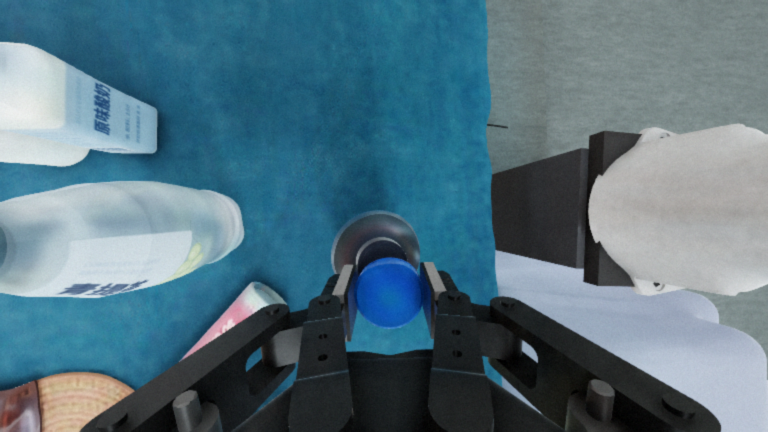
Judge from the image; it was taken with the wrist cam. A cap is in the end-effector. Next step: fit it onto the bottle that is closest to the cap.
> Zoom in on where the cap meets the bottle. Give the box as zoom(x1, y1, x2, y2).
zoom(330, 220, 470, 360)
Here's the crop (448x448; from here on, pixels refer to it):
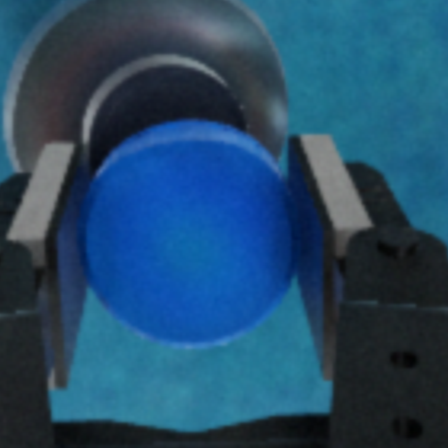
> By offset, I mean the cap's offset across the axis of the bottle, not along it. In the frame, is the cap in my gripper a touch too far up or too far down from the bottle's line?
down
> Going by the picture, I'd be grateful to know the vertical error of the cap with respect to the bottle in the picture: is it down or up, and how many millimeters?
Down, 11.1 mm
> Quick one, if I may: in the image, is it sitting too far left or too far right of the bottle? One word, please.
right
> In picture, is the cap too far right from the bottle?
Yes
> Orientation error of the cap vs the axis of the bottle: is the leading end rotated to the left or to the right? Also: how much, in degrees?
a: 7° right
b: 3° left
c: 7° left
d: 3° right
a
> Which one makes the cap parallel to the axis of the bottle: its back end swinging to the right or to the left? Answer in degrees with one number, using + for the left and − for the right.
-7
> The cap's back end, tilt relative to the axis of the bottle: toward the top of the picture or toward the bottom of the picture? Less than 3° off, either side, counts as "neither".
neither
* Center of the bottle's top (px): (171, 147)
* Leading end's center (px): (189, 216)
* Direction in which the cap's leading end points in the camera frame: [0.00, -0.02, 1.00]
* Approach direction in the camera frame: [-0.12, 0.00, 0.99]
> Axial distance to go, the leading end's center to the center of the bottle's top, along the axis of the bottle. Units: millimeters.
Unclear when looking along the axis: probably 0 to 9 mm. A side view would help.
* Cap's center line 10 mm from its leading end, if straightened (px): (198, 232)
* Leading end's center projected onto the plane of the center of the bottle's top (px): (187, 213)
